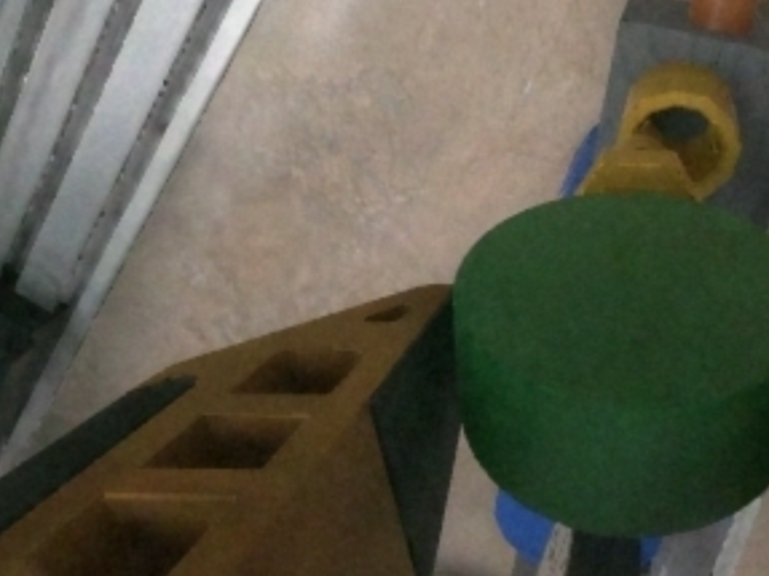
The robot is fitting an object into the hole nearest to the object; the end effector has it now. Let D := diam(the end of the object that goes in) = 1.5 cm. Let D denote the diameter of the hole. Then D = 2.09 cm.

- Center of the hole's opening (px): [677, 148]
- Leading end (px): [639, 161]
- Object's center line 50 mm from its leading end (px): [633, 288]
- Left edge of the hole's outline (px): [631, 142]
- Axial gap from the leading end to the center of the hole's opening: 3.9 mm
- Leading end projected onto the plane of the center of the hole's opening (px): [641, 154]
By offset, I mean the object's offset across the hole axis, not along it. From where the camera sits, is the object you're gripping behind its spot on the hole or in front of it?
Behind
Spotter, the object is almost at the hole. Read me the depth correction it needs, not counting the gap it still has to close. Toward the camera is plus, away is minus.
+2.6 mm
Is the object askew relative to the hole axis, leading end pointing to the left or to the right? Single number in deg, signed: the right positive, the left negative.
-3
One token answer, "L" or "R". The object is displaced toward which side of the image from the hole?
L
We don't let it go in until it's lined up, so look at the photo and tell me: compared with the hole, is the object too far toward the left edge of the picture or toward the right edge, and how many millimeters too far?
Toward the left edge, 8.4 mm
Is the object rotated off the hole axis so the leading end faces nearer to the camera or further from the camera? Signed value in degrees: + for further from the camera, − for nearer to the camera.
5
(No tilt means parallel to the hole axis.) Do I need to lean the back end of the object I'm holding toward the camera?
No.
